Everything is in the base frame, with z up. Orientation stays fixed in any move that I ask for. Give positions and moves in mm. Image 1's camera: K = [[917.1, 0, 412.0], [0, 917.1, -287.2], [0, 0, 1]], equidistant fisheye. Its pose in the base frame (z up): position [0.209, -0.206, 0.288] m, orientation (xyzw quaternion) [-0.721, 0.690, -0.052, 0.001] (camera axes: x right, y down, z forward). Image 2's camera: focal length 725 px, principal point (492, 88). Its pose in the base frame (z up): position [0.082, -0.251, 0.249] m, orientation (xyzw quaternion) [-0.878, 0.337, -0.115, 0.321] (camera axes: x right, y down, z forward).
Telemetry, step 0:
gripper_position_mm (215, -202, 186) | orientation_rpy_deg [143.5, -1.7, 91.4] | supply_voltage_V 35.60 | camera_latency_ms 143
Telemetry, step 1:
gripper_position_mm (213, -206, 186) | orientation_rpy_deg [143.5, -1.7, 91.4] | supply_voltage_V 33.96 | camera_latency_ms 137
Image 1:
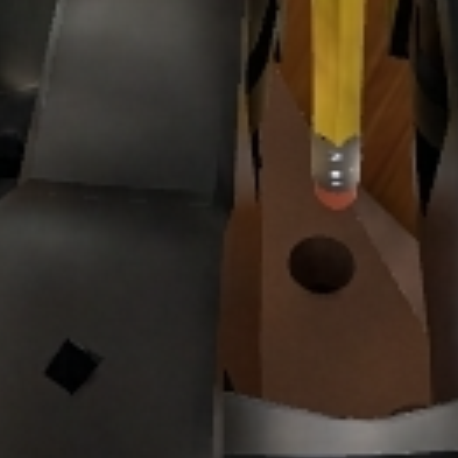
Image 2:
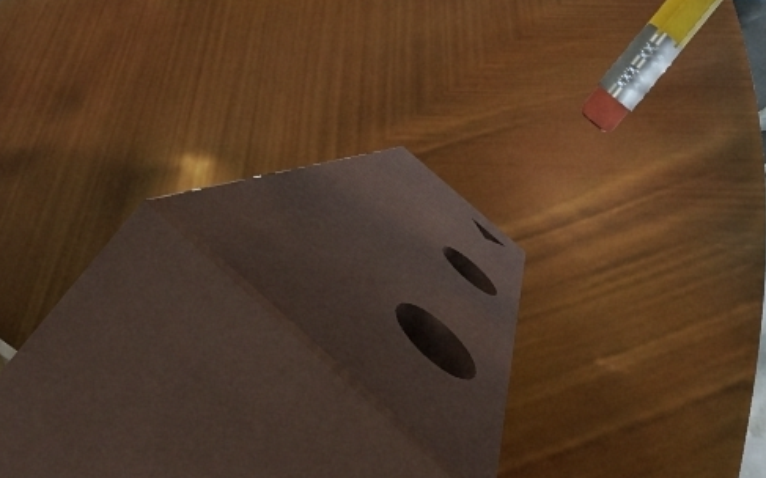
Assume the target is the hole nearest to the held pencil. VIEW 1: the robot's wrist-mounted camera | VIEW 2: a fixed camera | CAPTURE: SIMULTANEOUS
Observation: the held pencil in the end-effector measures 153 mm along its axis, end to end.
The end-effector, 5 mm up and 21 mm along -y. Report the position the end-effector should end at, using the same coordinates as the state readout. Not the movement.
(213, -227, 191)

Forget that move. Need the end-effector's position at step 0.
(215, -202, 186)
